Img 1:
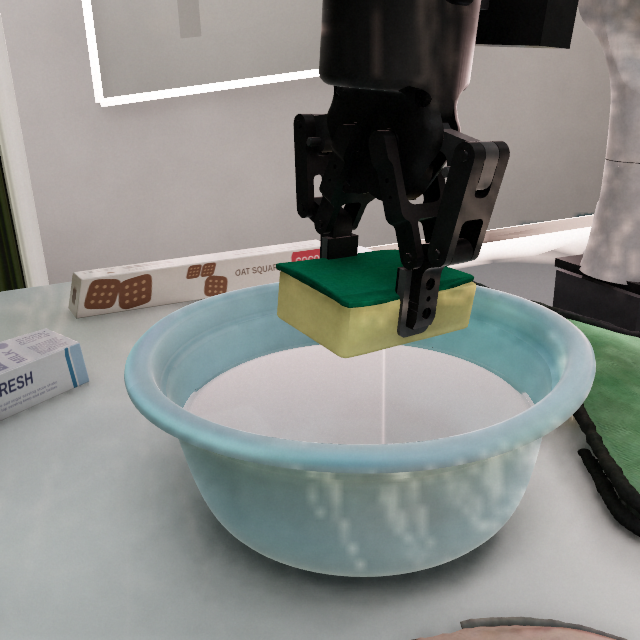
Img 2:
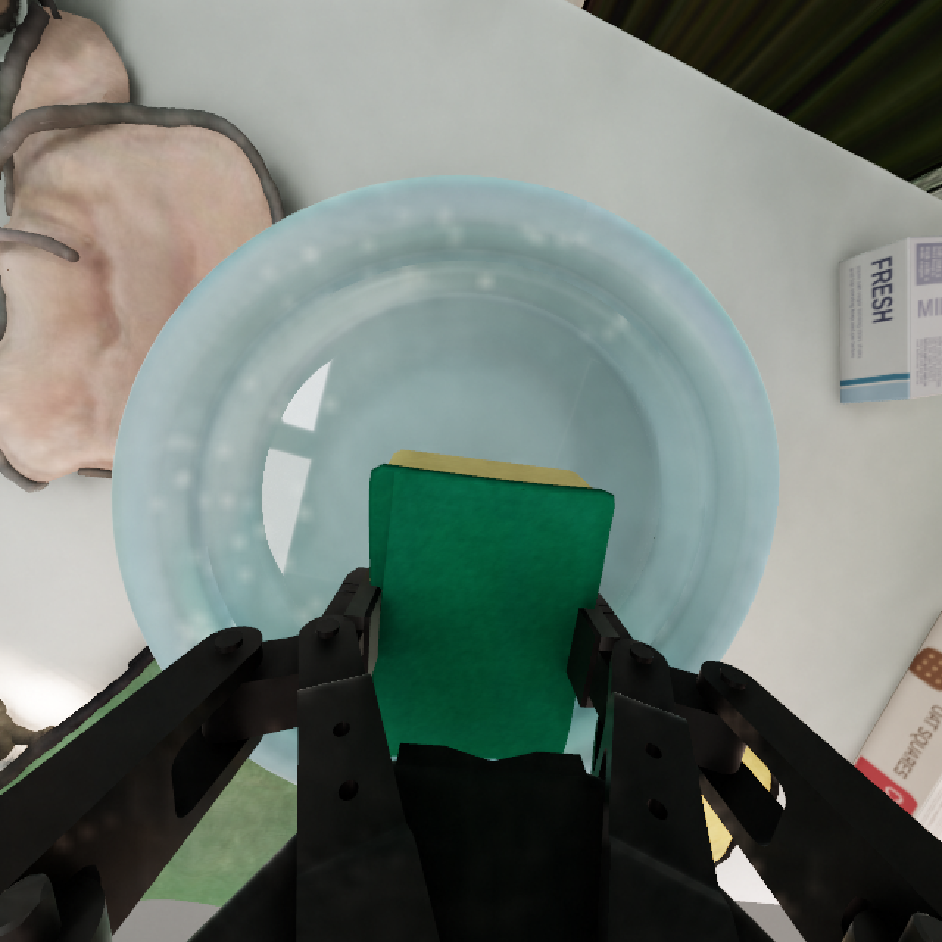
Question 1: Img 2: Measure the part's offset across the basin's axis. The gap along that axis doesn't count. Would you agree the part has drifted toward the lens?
No
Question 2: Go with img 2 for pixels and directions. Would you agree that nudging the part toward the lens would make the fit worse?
No
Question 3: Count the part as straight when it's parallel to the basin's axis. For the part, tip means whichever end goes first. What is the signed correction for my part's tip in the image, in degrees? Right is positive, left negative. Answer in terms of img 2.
-7°
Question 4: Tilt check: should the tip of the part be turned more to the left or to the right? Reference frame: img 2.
left
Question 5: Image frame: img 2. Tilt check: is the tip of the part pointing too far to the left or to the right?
right
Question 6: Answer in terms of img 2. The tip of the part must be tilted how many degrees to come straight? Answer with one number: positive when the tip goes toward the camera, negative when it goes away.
-2°
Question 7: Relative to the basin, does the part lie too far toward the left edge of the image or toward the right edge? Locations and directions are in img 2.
It lies too far toward the left edge.
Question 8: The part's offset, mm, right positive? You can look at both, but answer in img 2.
-4.9 mm
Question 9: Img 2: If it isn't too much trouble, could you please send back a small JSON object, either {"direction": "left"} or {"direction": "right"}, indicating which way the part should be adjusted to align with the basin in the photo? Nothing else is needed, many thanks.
{"direction": "right"}
